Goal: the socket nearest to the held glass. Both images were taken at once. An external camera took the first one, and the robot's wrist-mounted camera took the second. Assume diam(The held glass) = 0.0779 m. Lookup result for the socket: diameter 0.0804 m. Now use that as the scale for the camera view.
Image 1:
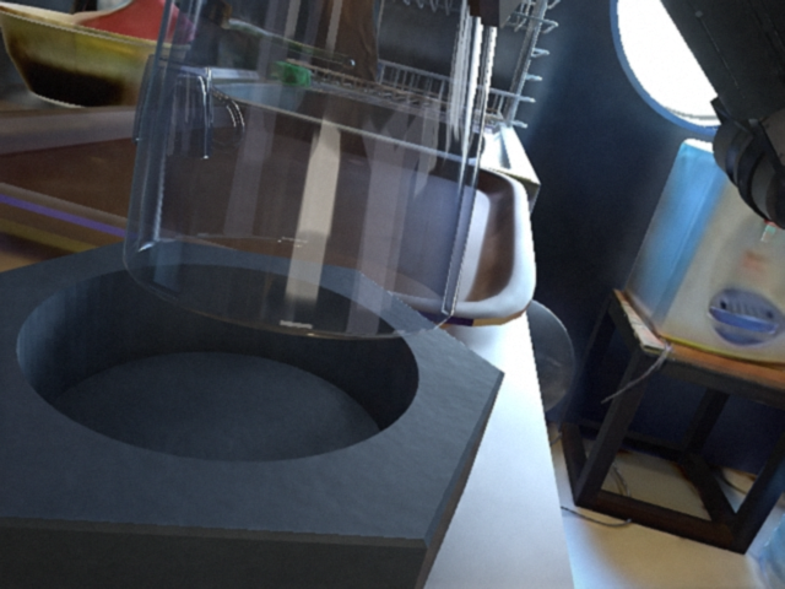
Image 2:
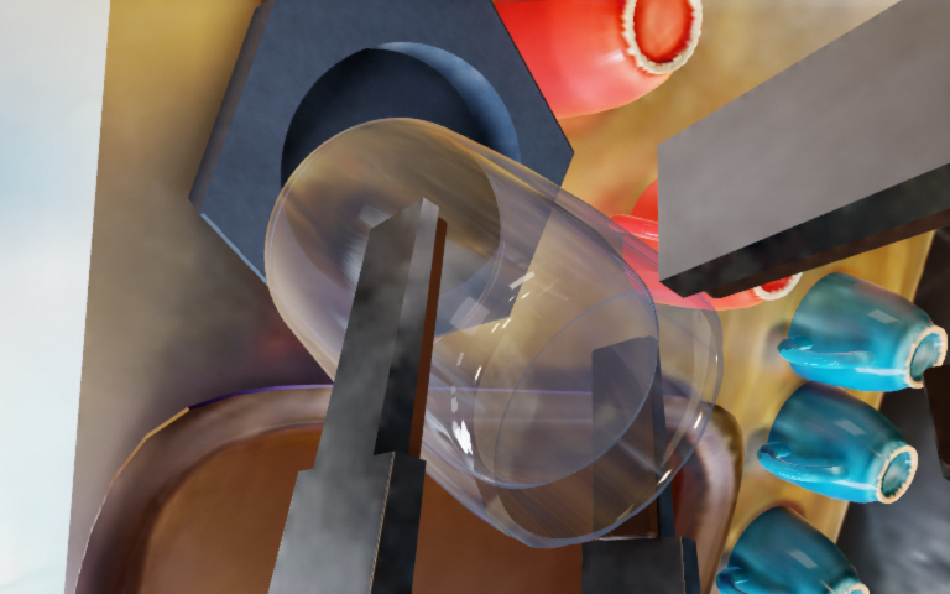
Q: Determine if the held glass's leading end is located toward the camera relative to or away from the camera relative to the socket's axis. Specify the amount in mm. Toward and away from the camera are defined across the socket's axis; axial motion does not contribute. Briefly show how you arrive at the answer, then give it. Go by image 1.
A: Image 1: leading end at (297, 279), socket at (238, 336)
Image 2: leading end at (393, 247), socket at (411, 179)
Let g be the gap along the axis, d the offset away from image 1's camera, and s the offset to the right in image 1
s ≈ 10.9 mm
In image 1 it looks 15.6 mm out along the axis: 0.88 g + 0.48 d - 0.02 s = 15.6
In image 2 it looks 21.4 mm across the axis (down is positive): 0.94 d + 0.35 s = 21.4
Solving: g = 7.8 mm, d = 18.7 mm
Final answer: away, 18.7 mm
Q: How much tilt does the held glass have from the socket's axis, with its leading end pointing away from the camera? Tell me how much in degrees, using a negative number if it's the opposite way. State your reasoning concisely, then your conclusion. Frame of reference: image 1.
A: If it were straight, the held glass would be seen about 68° from end-on
It's seen about 74° from end-on
Its tail end leans 74 - 68 = 6° away from the camera, so its leading end points toward the camera
Final answer: -6
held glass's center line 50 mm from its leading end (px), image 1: (331, 64)
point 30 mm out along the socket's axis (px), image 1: (257, 203)
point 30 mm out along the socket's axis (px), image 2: (452, 190)
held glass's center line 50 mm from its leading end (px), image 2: (471, 308)
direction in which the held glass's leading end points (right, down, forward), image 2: [-0.48, -0.36, 0.80]
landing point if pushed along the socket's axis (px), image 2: (385, 243)
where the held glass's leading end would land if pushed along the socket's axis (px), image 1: (292, 308)
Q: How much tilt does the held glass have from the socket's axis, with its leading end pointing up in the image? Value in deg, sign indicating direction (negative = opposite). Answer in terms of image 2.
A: 5
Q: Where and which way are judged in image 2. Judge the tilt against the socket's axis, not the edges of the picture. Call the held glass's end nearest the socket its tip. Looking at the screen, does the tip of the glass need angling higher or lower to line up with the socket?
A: Lower
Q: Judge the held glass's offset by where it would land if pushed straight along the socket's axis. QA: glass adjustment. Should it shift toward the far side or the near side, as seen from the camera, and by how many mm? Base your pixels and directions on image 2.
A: Far side, 0.8 mm
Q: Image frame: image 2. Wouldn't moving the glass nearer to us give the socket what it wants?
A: No
